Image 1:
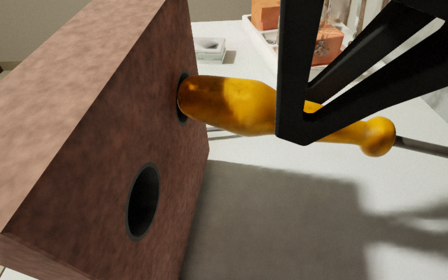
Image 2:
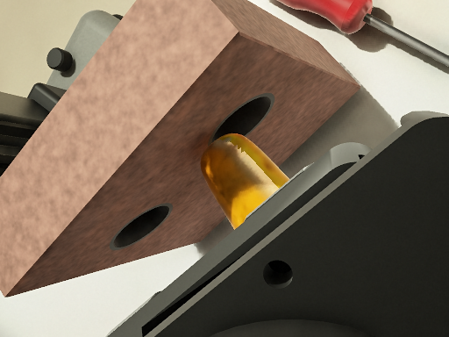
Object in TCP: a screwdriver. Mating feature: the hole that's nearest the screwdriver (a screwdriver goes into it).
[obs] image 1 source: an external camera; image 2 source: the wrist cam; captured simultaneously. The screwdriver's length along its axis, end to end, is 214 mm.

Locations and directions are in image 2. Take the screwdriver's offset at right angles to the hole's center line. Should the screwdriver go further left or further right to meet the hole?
right
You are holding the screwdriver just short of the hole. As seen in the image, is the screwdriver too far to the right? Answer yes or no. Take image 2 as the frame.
No
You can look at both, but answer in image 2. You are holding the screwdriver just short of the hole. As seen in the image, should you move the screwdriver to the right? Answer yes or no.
Yes
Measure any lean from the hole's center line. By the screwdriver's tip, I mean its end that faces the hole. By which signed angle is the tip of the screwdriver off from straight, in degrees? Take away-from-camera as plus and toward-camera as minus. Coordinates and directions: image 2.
-9°
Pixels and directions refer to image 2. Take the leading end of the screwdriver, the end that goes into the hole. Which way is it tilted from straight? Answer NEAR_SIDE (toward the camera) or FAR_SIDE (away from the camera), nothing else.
NEAR_SIDE
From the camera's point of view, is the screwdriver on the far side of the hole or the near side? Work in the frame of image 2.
The near side
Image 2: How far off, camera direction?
6.9 mm too close to the camera.
